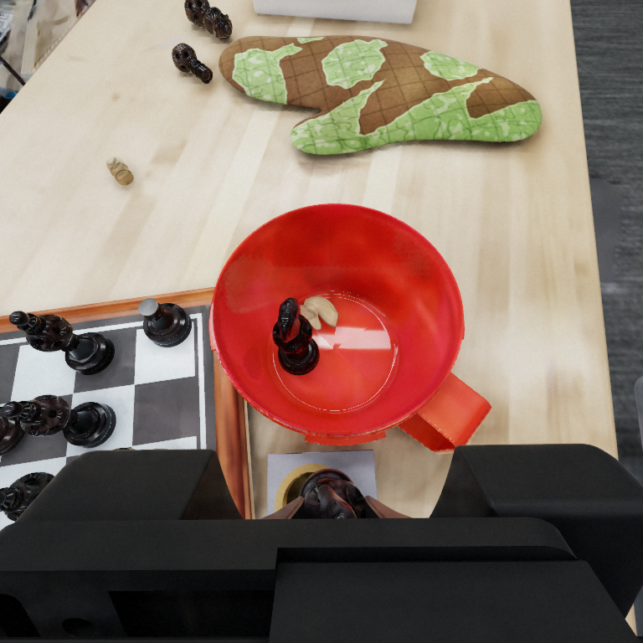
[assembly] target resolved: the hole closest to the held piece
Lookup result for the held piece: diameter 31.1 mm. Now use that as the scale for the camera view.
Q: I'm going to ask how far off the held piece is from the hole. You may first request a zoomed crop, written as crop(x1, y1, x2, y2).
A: crop(240, 400, 420, 580)
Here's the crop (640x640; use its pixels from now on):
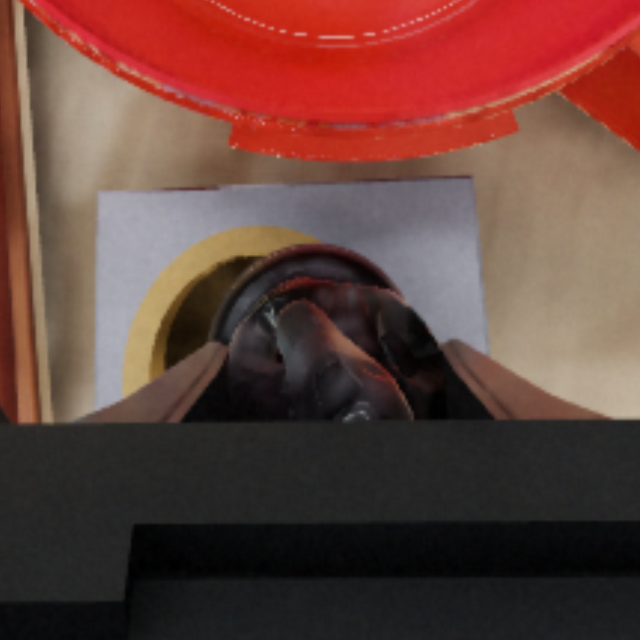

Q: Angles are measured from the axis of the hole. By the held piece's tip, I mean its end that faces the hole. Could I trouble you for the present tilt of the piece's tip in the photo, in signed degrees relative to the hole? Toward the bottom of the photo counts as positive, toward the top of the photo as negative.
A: -2°

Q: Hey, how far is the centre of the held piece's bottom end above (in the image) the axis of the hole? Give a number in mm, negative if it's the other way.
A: 1.8

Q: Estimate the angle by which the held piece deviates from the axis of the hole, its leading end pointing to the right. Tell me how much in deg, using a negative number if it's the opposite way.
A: -1

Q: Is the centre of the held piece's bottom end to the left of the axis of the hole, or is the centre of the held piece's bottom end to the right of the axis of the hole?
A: Right

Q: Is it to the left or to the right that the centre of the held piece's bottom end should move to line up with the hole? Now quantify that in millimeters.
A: Left, 8.0 mm

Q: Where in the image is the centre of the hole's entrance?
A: (259, 372)

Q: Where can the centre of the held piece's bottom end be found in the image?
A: (314, 360)

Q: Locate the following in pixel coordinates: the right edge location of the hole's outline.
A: (369, 372)

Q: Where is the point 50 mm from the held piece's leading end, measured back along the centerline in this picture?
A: (333, 406)

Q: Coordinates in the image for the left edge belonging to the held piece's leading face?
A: (205, 360)

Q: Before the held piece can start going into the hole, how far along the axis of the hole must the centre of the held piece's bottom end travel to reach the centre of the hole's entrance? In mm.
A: Unclear from nearly end-on: probably 0 to 18 mm. A look from the side would settle it.

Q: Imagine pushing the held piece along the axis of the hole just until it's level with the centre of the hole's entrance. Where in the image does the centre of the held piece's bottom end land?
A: (313, 358)
